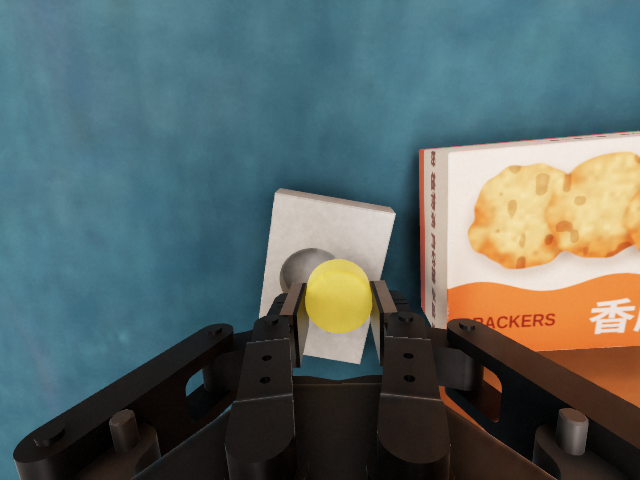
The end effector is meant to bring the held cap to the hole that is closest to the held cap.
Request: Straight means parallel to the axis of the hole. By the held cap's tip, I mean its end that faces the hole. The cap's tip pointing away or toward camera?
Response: away
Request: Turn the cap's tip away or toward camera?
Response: toward
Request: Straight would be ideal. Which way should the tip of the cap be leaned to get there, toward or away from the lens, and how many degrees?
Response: Toward the lens, 3°
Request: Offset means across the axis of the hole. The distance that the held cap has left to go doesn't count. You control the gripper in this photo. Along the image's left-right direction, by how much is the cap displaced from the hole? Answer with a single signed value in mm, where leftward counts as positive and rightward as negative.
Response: -13.4 mm
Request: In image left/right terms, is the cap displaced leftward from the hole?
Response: No
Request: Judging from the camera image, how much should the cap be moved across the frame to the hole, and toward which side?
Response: 13.4 mm toward the left
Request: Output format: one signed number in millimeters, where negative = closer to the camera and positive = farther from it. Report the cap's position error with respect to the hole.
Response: -1.2
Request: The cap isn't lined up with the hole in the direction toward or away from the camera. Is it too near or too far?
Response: Too near
